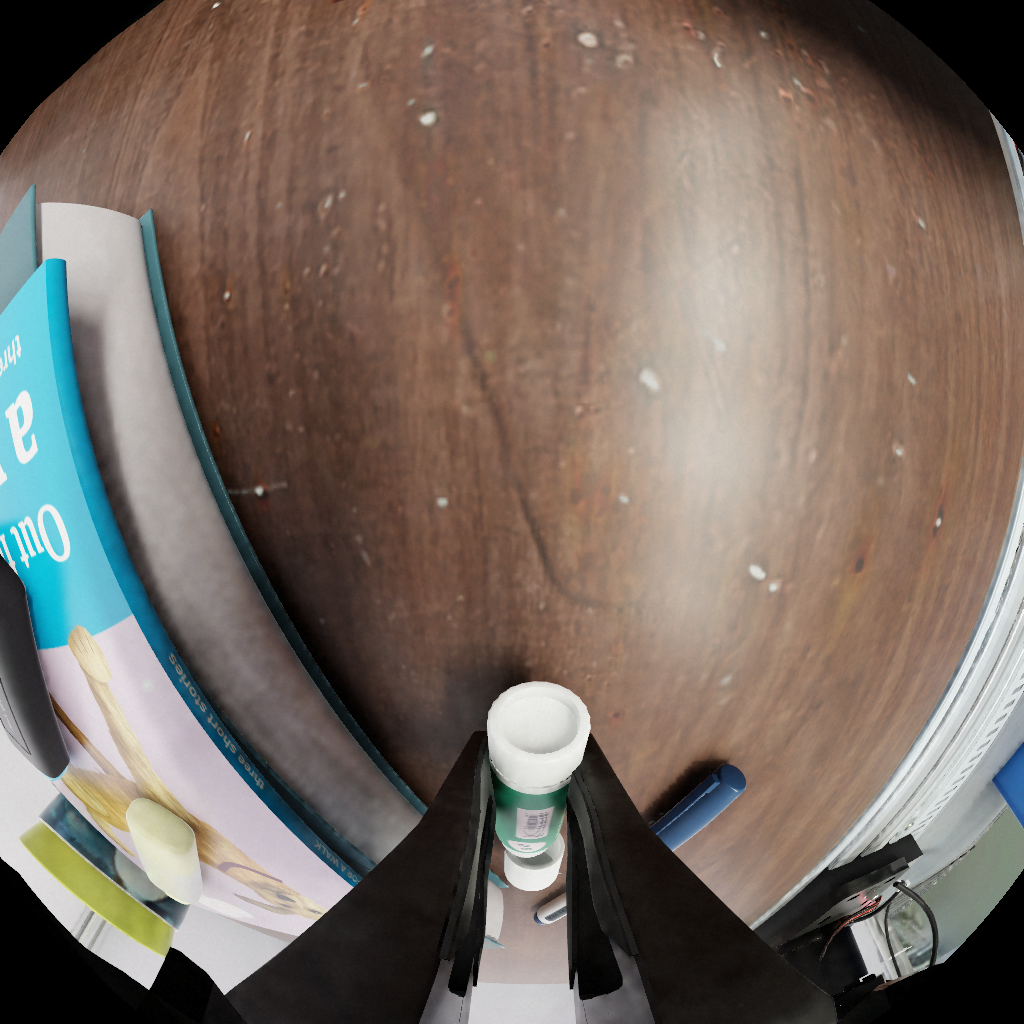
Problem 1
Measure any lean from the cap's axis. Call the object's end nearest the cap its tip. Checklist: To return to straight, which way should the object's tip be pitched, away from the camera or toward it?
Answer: The tip should be pitched 12° toward the camera.

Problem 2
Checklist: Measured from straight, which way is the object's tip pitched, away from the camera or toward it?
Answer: The tip is pitched 12° away from the camera.

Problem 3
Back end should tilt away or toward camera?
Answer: away

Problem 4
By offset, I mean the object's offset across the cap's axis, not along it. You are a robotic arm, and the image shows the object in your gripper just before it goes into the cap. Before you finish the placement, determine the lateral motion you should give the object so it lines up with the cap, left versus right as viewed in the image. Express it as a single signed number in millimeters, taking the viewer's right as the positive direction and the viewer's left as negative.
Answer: +3 mm
